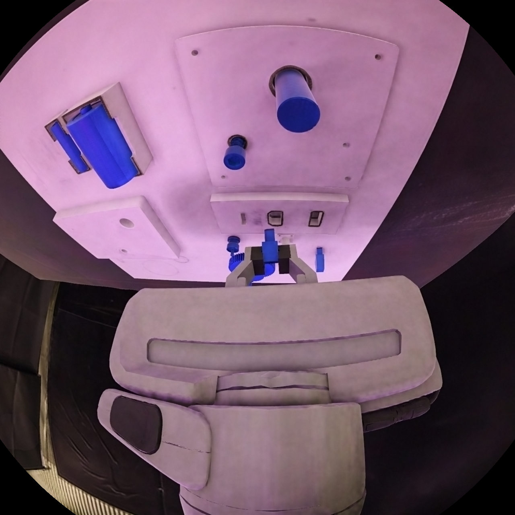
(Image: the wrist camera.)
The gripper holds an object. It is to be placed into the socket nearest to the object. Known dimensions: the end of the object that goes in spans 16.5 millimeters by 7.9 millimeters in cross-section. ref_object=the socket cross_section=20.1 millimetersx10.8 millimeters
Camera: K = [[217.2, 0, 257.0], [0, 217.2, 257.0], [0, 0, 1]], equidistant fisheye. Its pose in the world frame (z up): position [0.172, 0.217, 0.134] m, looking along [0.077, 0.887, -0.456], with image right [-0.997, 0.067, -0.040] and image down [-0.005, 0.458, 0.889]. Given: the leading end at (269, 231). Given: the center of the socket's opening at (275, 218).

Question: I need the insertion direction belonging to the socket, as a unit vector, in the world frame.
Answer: [0.00, 0.00, -1.00]
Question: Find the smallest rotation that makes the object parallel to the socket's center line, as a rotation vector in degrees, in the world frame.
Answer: [20, 3, 0]
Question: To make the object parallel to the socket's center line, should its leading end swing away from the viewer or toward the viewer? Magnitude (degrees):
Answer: 20.3° away
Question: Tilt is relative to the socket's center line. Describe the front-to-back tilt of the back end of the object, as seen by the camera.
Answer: Leaning away from the camera
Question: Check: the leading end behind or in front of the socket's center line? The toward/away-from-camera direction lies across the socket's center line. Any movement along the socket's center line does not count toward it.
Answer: In front
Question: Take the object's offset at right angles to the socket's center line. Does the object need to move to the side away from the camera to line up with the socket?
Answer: Yes
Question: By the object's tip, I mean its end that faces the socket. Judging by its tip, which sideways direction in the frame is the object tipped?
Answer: Left
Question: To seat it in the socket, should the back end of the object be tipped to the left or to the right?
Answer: left
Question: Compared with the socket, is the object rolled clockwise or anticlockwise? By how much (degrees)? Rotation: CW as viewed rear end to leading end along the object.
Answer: 3.6° anticlockwise
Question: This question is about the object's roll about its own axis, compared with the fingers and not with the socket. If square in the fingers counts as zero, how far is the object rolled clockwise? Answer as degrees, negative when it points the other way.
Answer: -1.7
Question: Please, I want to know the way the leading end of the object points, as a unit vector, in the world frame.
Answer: [0.06, -0.35, -0.94]
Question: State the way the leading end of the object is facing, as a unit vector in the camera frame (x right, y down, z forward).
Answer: [-0.04, -0.99, 0.12]
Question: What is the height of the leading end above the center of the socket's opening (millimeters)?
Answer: 18.1
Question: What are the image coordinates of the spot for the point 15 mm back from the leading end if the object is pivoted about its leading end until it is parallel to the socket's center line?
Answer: (269, 246)
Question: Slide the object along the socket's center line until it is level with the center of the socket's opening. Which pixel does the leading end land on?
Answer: (270, 213)
